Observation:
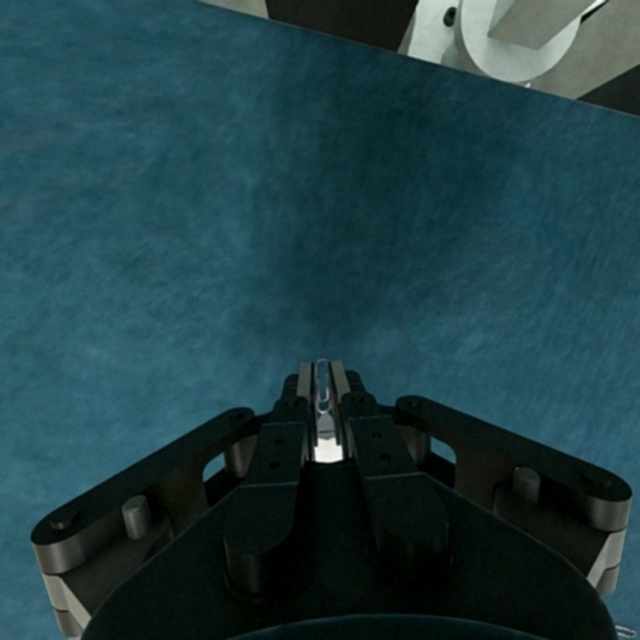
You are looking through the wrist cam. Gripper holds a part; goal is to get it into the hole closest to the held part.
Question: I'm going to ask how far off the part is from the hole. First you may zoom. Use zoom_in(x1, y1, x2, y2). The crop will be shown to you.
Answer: zoom_in(270, 340, 410, 480)
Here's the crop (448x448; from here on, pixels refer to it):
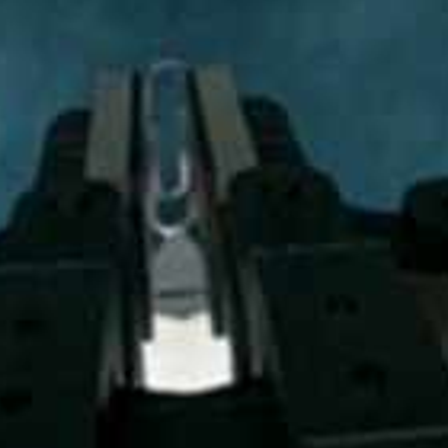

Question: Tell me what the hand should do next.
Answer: Turn the part 12° clockwise, as seen from its rear end. Move the part 6.7 mm farther from the camera. Then push it straight in.

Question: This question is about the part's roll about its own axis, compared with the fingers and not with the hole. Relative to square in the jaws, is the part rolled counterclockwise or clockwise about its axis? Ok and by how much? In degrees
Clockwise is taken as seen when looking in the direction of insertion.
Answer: Can't tell exactly from this view: probably between 2° clockwise and 27° counterclockwise. A closer look or another angle would help.
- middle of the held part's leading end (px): (174, 234)
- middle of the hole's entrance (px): (181, 293)
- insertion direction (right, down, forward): [0.08, 0.97, 0.23]
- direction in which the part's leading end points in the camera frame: [0.06, 0.97, 0.24]
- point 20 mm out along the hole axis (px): (172, 183)
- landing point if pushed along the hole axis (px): (181, 317)
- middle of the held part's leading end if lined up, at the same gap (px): (174, 212)
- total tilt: 1°
